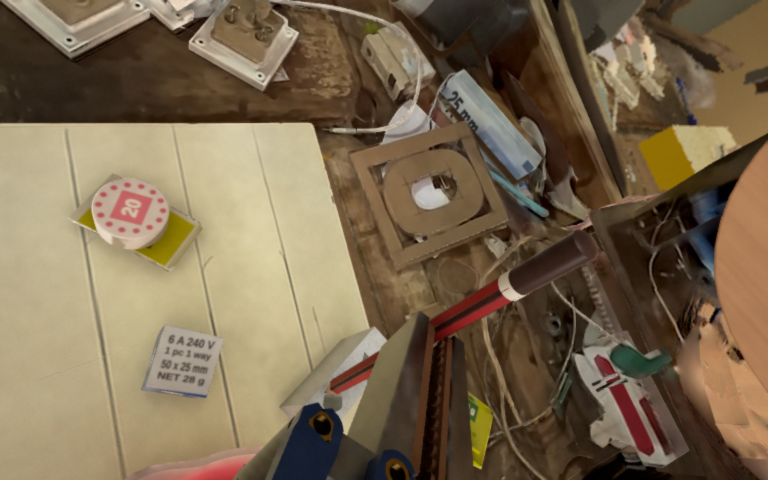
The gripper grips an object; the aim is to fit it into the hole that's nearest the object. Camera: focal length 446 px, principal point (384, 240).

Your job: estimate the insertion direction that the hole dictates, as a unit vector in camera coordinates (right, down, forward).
[-0.46, 0.33, 0.83]
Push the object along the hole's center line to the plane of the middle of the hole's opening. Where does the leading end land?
(324, 392)
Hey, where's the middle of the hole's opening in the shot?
(332, 401)
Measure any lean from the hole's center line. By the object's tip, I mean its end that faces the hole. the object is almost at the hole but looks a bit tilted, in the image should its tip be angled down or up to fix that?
its tip should be angled up.
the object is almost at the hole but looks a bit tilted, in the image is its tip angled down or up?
its tip is angled down.
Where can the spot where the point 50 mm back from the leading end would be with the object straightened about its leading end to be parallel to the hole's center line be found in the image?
(367, 386)
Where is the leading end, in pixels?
(325, 392)
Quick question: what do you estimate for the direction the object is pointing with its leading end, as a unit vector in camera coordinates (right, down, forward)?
[-0.47, 0.47, 0.75]
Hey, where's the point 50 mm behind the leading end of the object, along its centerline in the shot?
(369, 367)
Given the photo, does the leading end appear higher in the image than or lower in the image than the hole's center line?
Higher
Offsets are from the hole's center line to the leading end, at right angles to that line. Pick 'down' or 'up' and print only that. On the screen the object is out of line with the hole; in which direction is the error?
up
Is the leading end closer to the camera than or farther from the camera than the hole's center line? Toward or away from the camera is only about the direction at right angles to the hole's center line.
Closer
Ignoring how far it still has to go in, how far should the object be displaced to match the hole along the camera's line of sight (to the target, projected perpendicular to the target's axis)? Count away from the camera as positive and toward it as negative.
+4 mm
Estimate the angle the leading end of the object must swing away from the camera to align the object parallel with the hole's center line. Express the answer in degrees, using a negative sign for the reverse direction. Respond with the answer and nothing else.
2
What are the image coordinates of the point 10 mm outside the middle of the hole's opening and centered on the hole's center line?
(340, 401)
